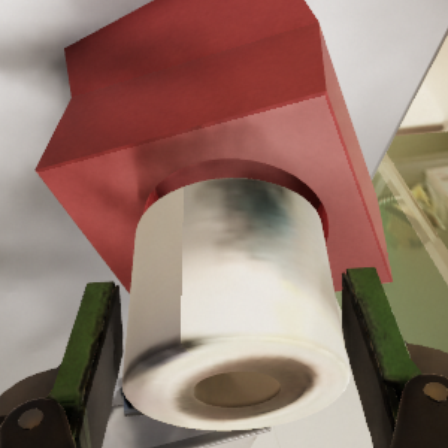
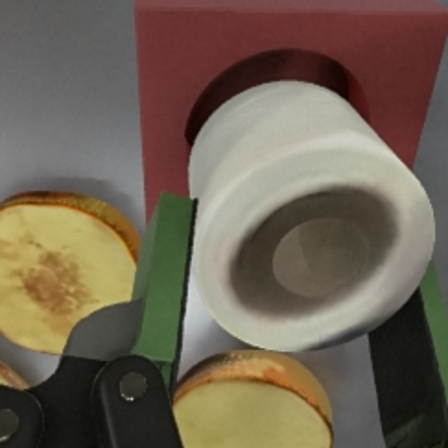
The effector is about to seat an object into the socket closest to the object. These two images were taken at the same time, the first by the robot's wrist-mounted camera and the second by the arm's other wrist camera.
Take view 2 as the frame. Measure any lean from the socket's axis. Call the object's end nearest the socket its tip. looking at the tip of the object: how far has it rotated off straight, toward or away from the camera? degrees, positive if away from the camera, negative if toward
+9°

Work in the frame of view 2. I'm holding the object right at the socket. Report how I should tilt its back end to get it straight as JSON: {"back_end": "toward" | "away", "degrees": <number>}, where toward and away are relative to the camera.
{"back_end": "away", "degrees": 9}

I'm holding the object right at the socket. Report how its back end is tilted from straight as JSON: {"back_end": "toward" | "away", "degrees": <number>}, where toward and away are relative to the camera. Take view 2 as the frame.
{"back_end": "toward", "degrees": 9}

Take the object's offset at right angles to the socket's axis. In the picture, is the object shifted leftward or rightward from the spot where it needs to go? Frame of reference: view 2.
It's shifted leftward.

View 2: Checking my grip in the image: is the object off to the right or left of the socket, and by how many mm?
Left, 3 mm

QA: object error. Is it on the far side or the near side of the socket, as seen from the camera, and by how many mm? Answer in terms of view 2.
Far side, 5 mm
